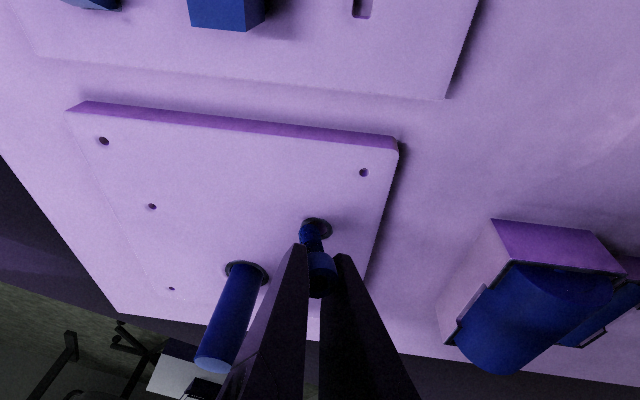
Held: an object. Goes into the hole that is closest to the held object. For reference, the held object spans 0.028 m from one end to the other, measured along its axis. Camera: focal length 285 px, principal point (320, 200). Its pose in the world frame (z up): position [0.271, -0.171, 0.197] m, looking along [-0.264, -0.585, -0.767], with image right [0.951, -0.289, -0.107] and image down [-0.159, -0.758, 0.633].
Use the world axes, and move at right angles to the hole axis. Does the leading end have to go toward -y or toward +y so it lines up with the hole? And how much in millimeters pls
2.3 mm -y
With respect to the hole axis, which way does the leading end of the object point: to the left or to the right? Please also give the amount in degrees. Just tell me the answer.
13° left
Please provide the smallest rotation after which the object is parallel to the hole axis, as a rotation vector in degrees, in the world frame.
[7, -17, 0]
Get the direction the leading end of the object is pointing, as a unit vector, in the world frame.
[-0.30, -0.12, -0.95]
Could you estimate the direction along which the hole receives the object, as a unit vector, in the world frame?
[0.00, 0.00, -1.00]
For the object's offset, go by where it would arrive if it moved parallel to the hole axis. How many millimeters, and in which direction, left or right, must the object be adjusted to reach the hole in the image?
2.8 mm, right
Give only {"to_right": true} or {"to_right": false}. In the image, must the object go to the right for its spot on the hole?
{"to_right": true}
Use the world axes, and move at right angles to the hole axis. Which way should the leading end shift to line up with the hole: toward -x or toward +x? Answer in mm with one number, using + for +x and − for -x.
2.0
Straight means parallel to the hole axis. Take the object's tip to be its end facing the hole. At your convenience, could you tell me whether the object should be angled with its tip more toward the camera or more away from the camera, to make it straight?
Toward
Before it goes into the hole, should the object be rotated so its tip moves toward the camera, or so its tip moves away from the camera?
It should be rotated so its tip moves toward the camera.
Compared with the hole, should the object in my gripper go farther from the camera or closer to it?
It should go farther from the camera.
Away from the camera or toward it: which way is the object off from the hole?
toward
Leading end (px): (308, 231)
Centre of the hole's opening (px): (316, 229)
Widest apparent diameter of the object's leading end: 21 px
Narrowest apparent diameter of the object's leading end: 17 px
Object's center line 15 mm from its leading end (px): (313, 256)
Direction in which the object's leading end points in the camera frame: [-0.15, -0.46, 0.88]
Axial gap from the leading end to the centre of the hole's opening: 3.3 mm
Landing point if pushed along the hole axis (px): (309, 225)
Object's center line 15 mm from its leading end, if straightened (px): (302, 262)
